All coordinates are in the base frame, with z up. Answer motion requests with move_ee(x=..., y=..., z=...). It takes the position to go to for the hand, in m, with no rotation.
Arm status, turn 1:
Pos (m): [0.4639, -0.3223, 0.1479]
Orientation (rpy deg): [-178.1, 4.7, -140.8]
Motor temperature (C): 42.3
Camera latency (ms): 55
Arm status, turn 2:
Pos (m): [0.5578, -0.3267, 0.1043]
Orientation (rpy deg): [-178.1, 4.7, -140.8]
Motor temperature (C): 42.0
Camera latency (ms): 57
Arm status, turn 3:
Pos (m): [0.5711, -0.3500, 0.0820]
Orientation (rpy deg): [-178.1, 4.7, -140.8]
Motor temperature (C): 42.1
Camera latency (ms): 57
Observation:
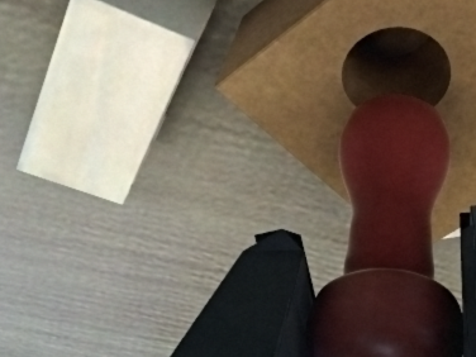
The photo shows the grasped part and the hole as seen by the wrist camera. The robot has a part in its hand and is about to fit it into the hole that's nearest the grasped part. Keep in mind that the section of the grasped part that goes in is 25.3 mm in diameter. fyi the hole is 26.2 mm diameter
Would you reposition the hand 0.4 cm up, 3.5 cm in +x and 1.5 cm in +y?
move_ee(x=0.6061, y=-0.3350, z=0.0860)
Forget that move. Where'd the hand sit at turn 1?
[0.4639, -0.3223, 0.1479]
